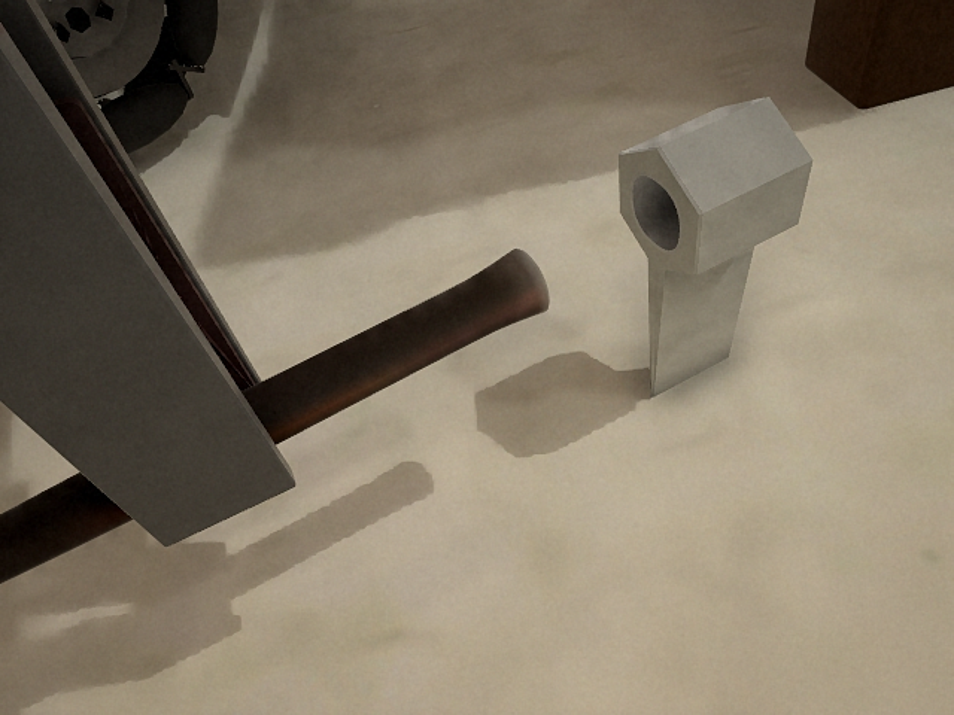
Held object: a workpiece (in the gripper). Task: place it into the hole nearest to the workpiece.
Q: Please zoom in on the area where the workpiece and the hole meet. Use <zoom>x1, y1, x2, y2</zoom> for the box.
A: <zoom>250, 90, 720, 560</zoom>
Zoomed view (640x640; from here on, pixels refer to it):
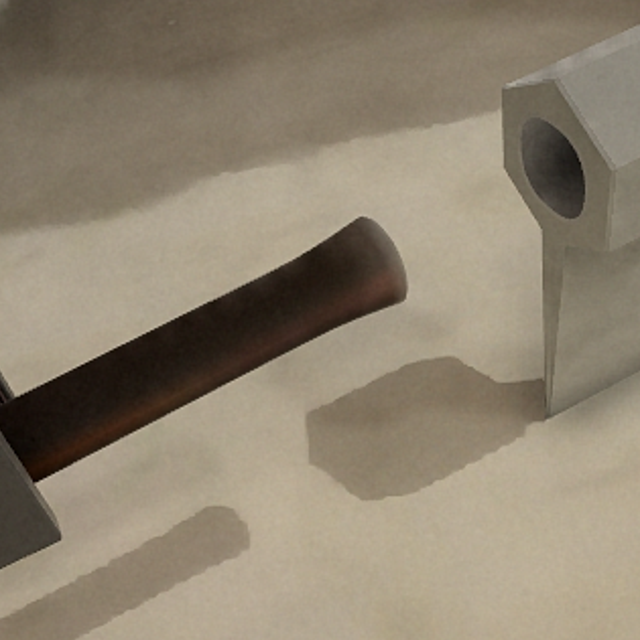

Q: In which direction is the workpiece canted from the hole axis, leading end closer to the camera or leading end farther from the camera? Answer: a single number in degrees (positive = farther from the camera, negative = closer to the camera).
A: 0

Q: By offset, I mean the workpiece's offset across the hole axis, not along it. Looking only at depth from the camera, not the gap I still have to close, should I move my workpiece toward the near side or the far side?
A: Toward the far side.

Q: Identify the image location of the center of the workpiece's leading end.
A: [390, 254]

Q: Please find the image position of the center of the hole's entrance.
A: [551, 168]

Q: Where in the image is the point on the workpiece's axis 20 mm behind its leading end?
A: [248, 326]

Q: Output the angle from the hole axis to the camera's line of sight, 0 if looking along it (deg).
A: 62

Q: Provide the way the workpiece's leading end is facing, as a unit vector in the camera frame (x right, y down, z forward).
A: [0.88, -0.46, 0.16]

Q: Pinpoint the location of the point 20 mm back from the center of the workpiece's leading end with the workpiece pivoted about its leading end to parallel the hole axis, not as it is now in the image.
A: [246, 323]

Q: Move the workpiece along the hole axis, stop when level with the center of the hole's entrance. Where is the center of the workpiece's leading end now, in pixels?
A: [559, 174]
